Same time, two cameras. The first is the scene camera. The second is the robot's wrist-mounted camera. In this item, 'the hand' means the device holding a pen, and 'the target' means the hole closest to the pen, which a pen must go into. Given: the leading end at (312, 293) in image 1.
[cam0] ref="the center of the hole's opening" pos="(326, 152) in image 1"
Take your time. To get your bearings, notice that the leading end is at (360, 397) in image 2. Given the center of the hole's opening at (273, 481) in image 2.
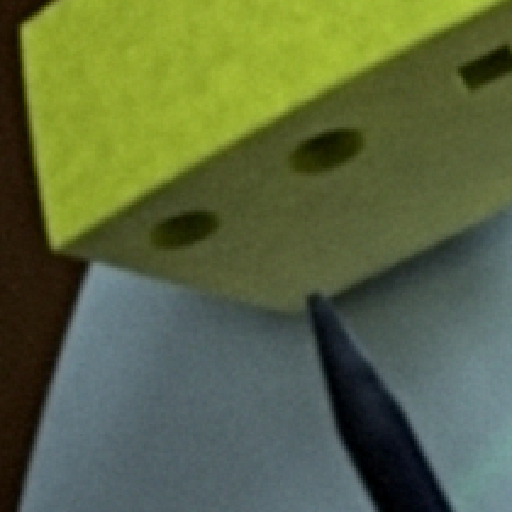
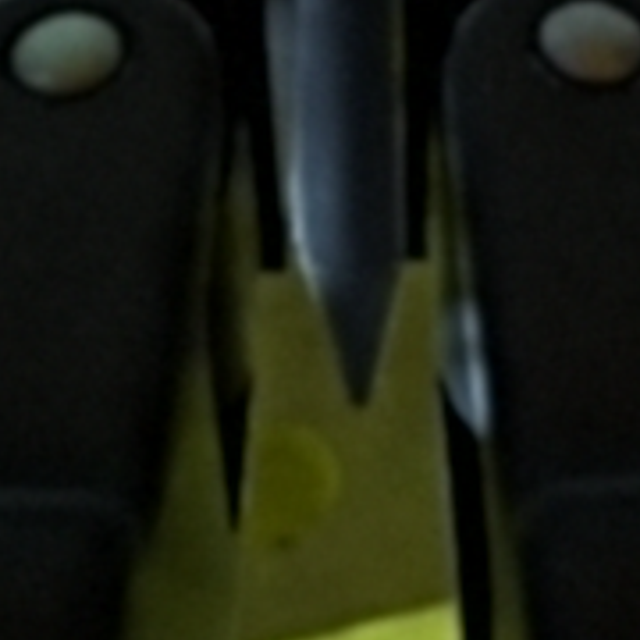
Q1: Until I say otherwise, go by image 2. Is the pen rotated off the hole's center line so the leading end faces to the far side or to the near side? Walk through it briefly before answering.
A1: Leading end at (360, 397)
30 mm back along its center line: (353, 131)
If it were straight, that would be at (354, 200)
The difference has a component of 75.3 px to the far side
At about 10.51 px/mm, that's 75.3 / 10.51 = 7.2 mm
Its rear end leans asin(7.2 / 30) = 14° that way, so its leading end points to the near side
Final answer: Near side

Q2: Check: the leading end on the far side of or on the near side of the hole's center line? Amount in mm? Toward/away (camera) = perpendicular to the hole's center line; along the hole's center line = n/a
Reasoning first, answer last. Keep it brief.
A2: Image 2: leading end at (360, 397), hole at (273, 481)
Image 1: leading end at (312, 293), hole at (326, 152)
Let g be the gap along the axis, d the offset away from image 2's camera, and s the offset to the right in image 2
s ≈ 8.7 mm
In image 2 it looks 5.8 mm out along the axis: 0.43 g + 0.9 d - 0.06 s = 5.8
In image 1 it looks 16.9 mm out along the axis: 0.9 g + 0.43 d + 0.05 s = 16.9
Solving: g = 19.4 mm, d = -2.2 mm
Final answer: Near side, 2.2 mm
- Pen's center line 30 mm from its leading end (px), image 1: (405, 492)
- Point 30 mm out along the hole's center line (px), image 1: (403, 342)
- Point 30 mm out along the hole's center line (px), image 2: (254, 320)
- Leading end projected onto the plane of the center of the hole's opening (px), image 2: (362, 494)
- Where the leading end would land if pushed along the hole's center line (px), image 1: (269, 171)
